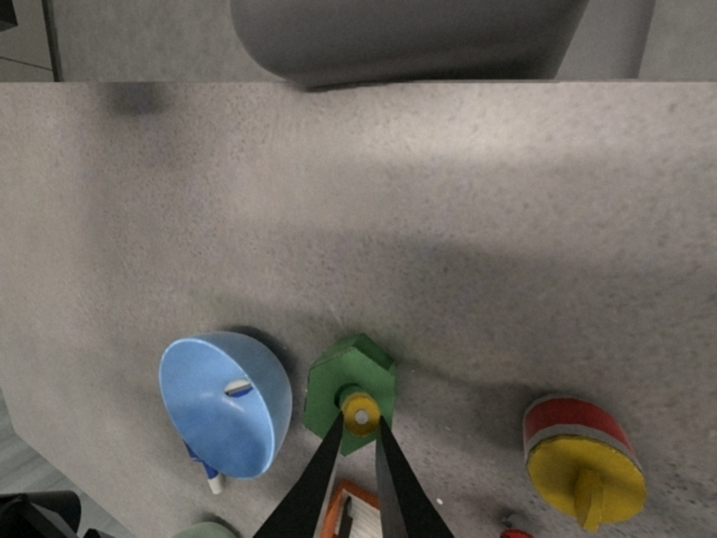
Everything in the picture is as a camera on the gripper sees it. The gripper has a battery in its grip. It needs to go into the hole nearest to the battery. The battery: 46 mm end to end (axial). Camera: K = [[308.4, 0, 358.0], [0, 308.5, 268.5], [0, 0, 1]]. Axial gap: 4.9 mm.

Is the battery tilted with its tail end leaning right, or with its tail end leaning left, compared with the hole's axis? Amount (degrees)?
left, 2.2°
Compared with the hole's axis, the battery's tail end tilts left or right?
left
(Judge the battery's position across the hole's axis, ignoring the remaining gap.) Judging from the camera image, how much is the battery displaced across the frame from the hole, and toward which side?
1.4 mm toward the right
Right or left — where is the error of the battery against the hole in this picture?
Right
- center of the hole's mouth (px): [350, 400]
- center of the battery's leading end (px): [353, 400]
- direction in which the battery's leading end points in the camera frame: [-0.09, 0.26, 0.96]
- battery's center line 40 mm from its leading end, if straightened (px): [364, 418]
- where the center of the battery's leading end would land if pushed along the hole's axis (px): [352, 399]
